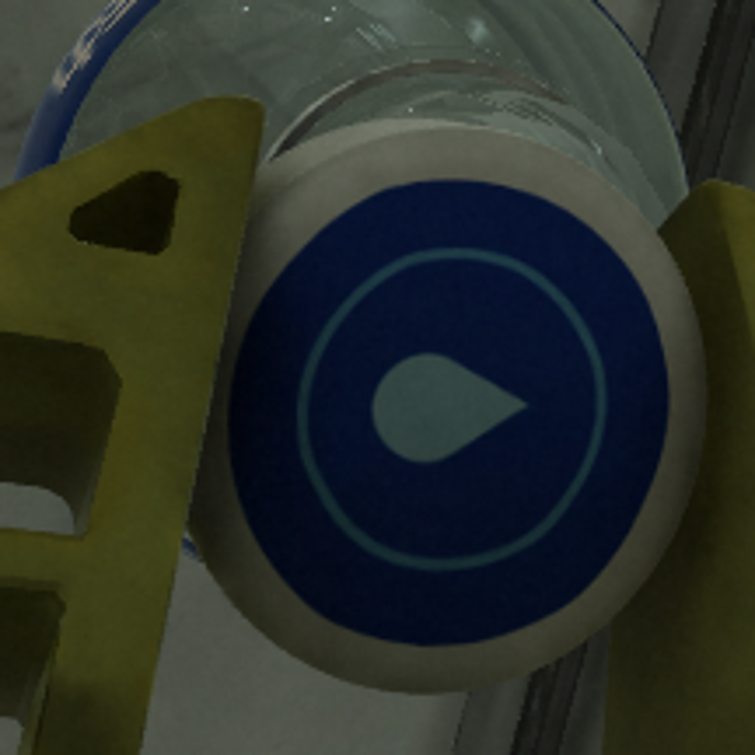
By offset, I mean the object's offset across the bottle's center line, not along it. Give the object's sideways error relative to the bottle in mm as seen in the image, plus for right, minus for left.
-6.0 mm

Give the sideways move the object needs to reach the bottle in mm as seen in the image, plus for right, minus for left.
+6.0 mm

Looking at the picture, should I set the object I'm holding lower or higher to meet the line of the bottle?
higher
